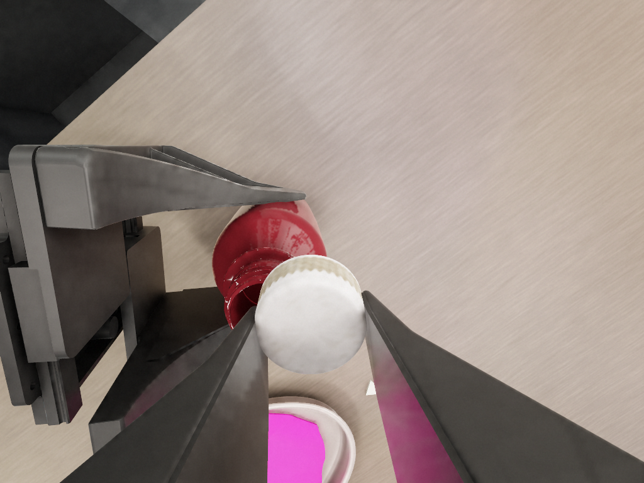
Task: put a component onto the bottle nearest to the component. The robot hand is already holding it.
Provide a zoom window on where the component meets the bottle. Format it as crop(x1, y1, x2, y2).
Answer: crop(140, 120, 420, 400)
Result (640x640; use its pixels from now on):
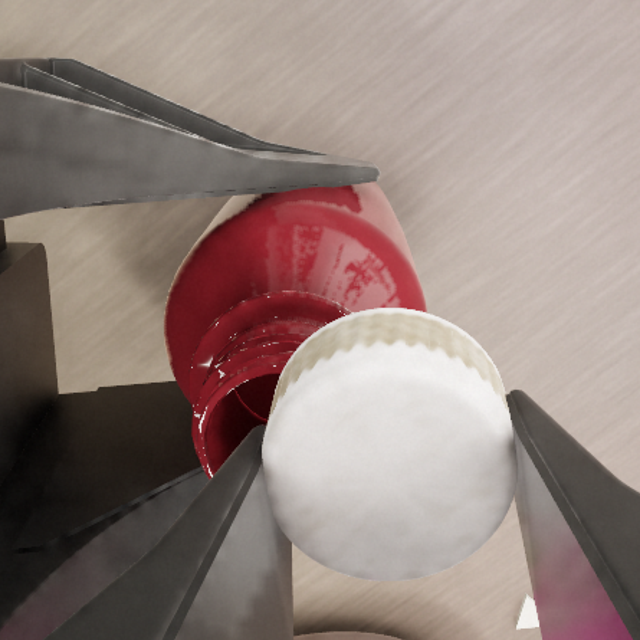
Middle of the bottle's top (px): [280, 442]

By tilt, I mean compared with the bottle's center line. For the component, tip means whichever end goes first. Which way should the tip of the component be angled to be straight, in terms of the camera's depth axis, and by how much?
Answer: Away from the camera, 4°

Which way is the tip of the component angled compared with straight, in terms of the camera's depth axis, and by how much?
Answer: Toward the camera, 4°
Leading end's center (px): [390, 414]
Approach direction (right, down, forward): [-0.09, -0.27, 0.96]
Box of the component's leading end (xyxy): [273, 306, 506, 512]

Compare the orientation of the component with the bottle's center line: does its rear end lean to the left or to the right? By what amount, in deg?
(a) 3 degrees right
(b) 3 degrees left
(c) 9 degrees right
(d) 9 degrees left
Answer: b

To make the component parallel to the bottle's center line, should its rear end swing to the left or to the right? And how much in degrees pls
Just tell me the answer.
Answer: Right, 3 degrees
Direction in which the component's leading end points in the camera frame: [-0.03, -0.34, 0.94]
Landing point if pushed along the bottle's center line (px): [385, 380]
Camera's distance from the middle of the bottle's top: 11.9 cm

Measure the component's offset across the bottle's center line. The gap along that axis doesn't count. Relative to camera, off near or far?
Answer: Near
